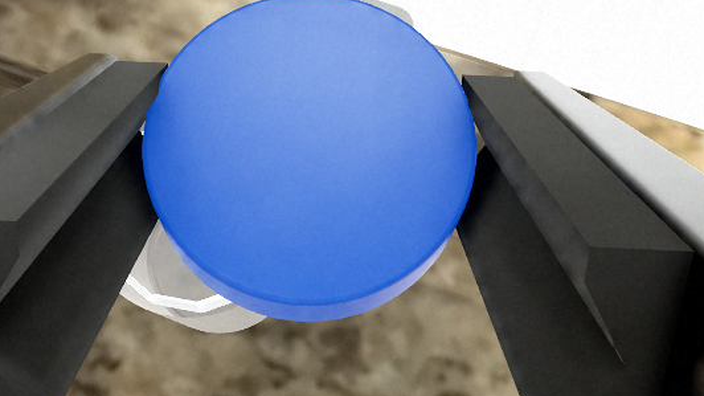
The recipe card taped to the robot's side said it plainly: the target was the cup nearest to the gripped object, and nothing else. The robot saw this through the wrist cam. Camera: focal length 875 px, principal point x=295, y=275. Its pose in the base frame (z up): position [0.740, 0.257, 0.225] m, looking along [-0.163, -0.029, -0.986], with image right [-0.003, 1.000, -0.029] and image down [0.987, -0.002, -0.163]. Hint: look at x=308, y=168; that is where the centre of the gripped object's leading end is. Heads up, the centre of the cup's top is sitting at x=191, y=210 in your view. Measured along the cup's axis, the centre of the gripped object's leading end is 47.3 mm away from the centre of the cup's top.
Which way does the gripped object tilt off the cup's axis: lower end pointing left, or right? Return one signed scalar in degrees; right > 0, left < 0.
-1

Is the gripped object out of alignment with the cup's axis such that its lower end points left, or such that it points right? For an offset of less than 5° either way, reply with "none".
none

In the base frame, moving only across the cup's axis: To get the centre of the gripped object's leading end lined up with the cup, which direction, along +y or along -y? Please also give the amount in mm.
-y, 24.2 mm

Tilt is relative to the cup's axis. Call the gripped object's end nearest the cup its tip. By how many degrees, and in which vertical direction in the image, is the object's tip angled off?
5° down

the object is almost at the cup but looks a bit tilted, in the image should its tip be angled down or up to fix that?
its tip should be angled up.

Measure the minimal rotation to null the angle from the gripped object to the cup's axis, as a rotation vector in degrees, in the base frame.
[1, 5, 0]

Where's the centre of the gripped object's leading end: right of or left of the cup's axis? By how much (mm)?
Right, 24.2 mm

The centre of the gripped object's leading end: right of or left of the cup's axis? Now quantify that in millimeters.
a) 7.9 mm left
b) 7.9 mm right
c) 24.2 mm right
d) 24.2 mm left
c

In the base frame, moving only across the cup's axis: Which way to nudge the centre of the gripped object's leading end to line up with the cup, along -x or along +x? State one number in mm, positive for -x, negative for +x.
5.3

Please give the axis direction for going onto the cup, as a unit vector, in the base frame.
[0.00, 0.00, -1.00]

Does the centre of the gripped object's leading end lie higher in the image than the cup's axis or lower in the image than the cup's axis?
Lower

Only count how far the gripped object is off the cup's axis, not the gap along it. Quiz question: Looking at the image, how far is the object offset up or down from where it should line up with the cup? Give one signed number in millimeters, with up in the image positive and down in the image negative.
-5.3 mm
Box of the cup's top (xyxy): [95, 117, 288, 306]
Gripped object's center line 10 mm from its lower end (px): x=309, y=141
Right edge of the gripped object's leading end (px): x=464, y=168
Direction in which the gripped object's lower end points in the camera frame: [0.01, 0.25, 0.97]
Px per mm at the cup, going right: 4.9
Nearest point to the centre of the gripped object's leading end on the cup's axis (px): x=144, y=134
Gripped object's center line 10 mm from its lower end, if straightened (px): x=307, y=147
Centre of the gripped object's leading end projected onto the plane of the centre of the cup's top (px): x=312, y=235
